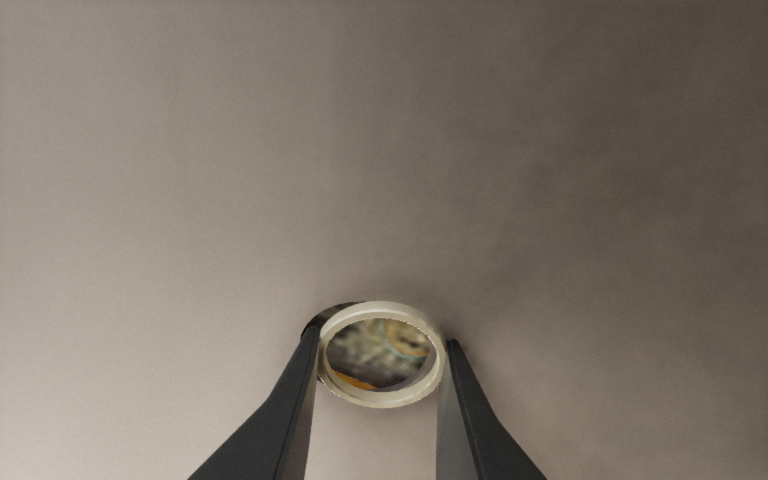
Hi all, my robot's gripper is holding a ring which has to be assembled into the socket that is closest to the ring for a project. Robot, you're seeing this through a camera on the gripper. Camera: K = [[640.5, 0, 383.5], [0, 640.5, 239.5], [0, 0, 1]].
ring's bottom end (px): (381, 352)
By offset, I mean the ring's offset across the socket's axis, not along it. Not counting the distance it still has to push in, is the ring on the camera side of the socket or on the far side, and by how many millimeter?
On the camera side, 1.8 mm.
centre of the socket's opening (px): (364, 351)
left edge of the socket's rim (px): (298, 347)
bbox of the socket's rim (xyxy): [299, 301, 429, 396]
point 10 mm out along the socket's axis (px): (361, 383)
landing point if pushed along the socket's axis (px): (381, 346)
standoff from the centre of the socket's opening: 1.7 mm
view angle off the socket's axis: 45 degrees
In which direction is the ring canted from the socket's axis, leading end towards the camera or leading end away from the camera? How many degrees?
away, 2 degrees
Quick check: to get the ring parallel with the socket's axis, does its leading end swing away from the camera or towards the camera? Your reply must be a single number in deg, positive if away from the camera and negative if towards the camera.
-2
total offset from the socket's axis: 4.3 mm
